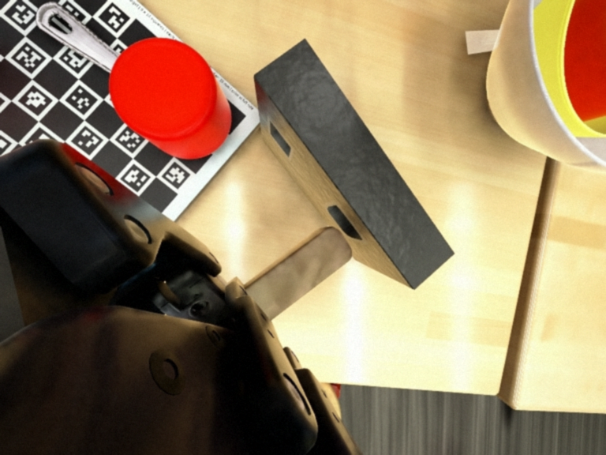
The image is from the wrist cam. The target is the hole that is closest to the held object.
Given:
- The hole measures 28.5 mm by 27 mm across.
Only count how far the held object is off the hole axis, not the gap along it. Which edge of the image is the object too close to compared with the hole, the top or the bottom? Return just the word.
bottom
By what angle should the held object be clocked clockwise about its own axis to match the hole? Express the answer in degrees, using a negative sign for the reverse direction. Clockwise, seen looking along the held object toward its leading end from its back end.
-2
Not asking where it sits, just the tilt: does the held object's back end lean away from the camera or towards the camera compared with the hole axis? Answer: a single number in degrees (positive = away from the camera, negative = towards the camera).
-14
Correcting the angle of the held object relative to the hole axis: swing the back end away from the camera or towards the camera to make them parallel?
Away
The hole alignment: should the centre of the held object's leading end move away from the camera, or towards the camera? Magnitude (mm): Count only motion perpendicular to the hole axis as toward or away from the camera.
Unclear from this view: somewhere between 13.0 mm towards and 1.0 mm towards. I'd look again from closer, or from another side.
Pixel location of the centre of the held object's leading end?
x=336, y=238
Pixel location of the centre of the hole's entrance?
x=342, y=222
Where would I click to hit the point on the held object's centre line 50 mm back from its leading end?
x=277, y=287
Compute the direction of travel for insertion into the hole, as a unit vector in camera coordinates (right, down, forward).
[0.77, -0.63, 0.08]
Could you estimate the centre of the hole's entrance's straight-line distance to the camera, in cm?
13.8 cm
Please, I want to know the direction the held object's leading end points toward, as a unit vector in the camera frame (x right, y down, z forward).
[0.76, -0.57, 0.31]
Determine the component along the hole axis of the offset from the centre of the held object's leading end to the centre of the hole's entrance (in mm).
8.8 mm
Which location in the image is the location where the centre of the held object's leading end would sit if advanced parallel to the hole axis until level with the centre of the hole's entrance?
x=346, y=230
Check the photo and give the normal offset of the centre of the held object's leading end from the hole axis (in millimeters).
7.9 mm
